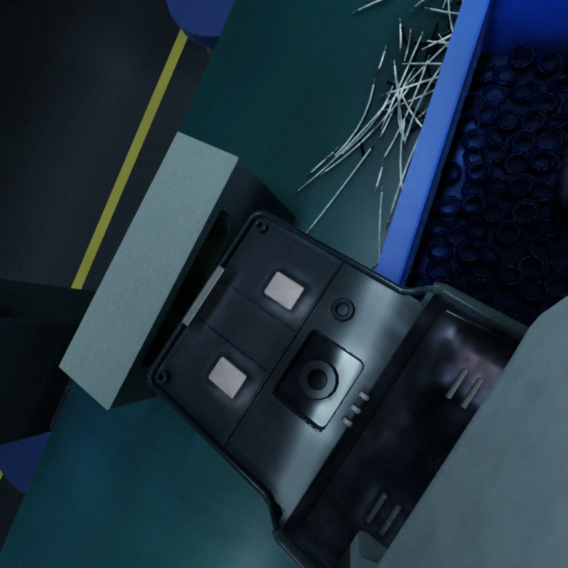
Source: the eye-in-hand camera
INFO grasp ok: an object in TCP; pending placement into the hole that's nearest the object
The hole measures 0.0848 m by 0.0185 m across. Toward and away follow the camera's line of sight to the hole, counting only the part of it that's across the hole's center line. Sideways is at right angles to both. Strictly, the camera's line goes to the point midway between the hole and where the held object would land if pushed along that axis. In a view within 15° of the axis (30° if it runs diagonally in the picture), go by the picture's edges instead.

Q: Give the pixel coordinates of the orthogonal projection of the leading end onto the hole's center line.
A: (223, 311)

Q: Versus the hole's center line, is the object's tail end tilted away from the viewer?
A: No

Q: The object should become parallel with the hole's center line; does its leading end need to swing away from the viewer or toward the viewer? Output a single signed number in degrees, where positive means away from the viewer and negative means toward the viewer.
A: -2

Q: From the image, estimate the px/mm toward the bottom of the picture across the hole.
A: 2.0

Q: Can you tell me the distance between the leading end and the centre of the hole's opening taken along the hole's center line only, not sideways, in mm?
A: 21 mm

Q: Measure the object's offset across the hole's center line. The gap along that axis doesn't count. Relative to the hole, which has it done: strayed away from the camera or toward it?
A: toward

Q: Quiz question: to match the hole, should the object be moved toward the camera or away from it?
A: Away from it

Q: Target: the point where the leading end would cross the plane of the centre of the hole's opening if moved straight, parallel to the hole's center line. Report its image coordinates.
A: (173, 273)

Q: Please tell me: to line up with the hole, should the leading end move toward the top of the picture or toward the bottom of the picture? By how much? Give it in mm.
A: Down, 3 mm

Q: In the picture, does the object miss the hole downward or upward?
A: It misses upward in the picture.

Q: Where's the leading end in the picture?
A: (209, 295)

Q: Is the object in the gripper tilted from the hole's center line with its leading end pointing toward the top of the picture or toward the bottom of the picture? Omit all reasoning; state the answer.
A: Up

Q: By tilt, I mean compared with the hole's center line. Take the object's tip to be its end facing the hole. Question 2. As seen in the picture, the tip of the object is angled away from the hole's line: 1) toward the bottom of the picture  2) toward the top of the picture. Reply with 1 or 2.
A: 2

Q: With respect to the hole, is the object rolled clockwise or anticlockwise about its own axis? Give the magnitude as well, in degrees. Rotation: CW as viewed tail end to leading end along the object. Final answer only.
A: Clockwise, 4 degrees

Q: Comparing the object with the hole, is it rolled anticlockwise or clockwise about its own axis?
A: Clockwise

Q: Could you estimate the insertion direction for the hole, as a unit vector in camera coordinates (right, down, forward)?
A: [-0.82, -0.45, 0.35]

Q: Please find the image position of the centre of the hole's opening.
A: (190, 290)

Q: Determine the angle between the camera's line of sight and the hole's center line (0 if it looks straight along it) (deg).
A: 57 degrees

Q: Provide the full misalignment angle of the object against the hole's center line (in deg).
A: 4 degrees
